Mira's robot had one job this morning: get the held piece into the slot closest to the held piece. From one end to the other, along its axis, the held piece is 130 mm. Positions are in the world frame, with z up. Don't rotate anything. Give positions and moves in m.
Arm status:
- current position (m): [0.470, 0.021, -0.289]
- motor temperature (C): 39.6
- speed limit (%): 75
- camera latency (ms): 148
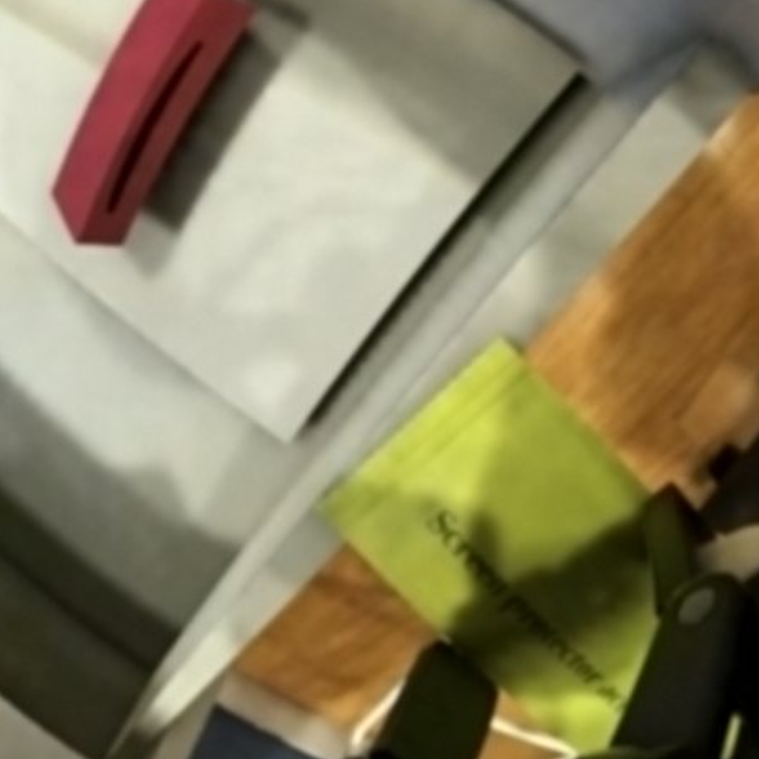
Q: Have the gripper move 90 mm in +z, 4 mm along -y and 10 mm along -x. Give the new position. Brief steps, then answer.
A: Now at [0.470, 0.021, -0.289]
Move by [-0.010, -0.004, 0.090]
x: 0.470 - 0.010 = 0.460
y: 0.021 - 0.004 = 0.017
z: -0.289 + 0.090 = -0.199
Answer: [0.460, 0.017, -0.199]
